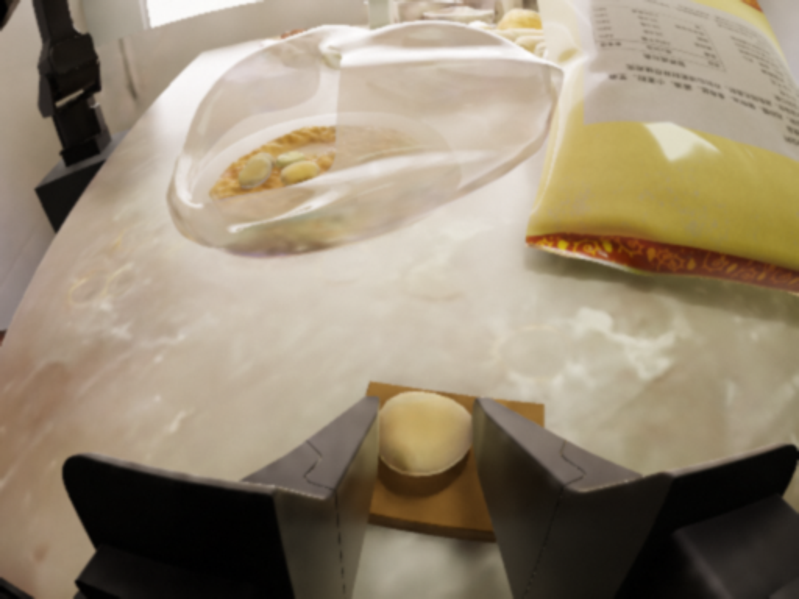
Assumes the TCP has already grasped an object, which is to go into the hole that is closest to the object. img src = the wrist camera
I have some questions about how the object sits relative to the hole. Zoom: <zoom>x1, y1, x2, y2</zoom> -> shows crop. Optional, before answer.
<zoom>310, 320, 520, 530</zoom>
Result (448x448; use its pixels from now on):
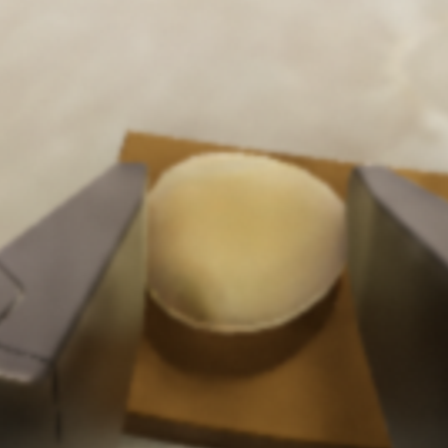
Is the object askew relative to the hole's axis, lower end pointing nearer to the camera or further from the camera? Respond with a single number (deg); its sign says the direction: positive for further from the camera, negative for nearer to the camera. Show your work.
Lower end at (240, 256)
10 mm back along its center line: (246, 209)
If it were straight, that would be at (242, 220)
The difference has a component of 11.6 px further from the camera
At about 6.97 px/mm, that's 11.6 / 6.97 = 1.7 mm
Its tail end leans asin(1.7 / 10) = 10° that way, so its lower end points nearer to the camera
=> -10
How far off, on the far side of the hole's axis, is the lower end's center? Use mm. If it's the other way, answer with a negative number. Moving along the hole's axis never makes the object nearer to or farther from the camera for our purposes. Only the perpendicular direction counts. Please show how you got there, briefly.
Lower end at (240, 256), hole at (235, 285)
Gap along the axis ≈ 15.1 mm
Pushed straight in, it lands at (238, 301)
Its miss has a component of 15.9 px nearer to the camera
Scale that way ≈ 6.03 px/mm
Offset = 15.9 / 6.03 = 2.6 mm
=> -2.6
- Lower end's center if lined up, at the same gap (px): (237, 239)
